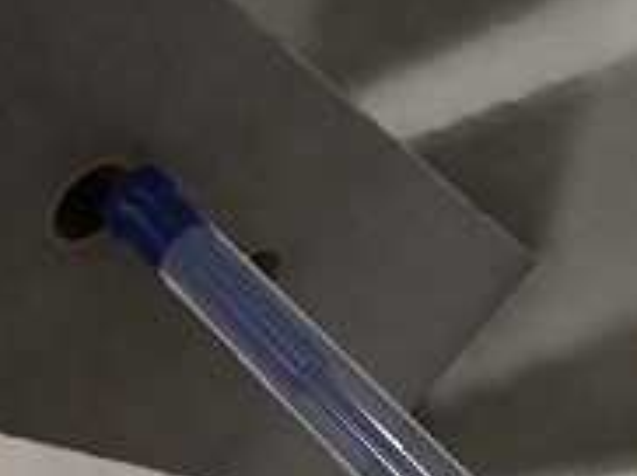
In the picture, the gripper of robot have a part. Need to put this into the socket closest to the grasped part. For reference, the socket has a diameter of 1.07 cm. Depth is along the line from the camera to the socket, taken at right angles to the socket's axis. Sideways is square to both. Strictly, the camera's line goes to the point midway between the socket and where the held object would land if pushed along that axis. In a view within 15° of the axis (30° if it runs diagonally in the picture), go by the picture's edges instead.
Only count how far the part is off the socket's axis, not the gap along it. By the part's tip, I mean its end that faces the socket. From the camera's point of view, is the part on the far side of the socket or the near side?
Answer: The far side
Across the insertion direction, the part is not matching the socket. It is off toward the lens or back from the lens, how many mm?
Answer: Back from the lens, 3 mm.
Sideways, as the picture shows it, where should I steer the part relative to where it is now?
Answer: Further left
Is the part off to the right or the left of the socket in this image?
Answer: The right
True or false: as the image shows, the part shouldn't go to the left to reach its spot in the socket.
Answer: False
